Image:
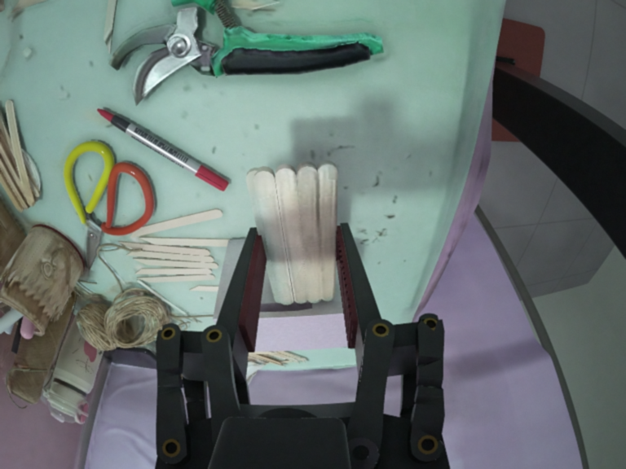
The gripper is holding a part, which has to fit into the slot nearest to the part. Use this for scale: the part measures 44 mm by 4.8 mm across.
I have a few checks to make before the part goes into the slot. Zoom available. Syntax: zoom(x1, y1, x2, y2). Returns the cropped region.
zoom(190, 140, 430, 380)
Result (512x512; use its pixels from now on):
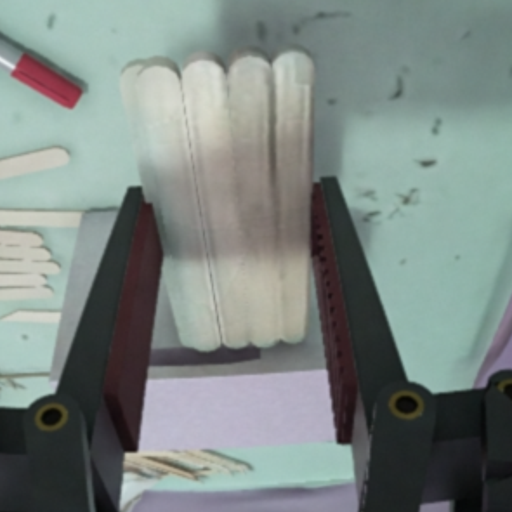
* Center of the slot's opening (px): (192, 356)
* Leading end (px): (245, 343)
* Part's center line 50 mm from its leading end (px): (235, 249)
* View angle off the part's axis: 33°
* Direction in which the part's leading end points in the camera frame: [0.04, 0.71, 0.70]
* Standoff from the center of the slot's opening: 1.5 mm
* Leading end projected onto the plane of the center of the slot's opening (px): (245, 345)
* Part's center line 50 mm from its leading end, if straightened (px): (234, 247)
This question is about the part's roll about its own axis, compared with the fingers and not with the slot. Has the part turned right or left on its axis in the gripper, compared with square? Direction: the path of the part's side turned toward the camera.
Right
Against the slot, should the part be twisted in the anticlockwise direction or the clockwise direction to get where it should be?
clockwise
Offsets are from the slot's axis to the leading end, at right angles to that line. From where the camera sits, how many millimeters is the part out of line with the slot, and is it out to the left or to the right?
18.9 mm, to the right
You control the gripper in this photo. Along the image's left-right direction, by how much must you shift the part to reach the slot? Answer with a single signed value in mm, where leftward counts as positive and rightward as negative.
+18.9 mm
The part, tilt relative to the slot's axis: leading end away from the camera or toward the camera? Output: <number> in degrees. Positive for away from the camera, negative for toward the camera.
1
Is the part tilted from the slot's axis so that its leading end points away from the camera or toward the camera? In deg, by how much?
Away, 1°
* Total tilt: 1°
